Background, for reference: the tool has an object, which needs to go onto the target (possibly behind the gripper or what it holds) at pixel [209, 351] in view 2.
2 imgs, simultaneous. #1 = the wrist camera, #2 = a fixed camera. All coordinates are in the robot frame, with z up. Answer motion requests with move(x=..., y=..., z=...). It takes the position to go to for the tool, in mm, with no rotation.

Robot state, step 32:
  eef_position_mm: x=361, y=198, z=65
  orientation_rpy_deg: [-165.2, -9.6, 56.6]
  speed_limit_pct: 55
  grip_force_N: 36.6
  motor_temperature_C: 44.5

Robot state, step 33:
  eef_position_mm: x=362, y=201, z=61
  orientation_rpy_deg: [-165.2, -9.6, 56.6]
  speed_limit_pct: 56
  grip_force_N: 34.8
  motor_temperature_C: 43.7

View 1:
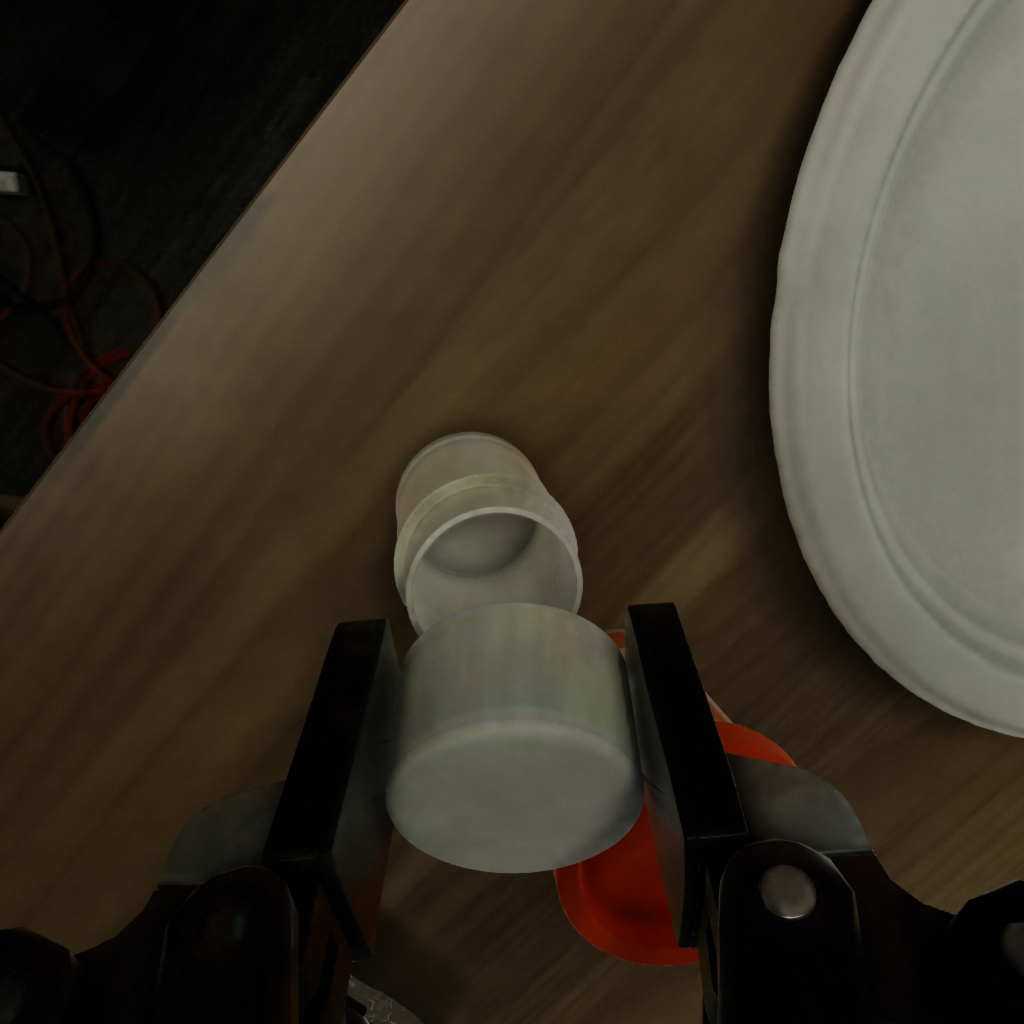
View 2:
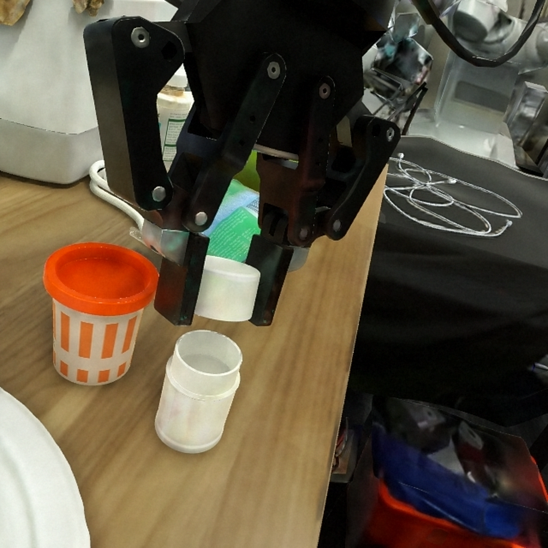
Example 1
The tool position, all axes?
x=362, y=201, z=61
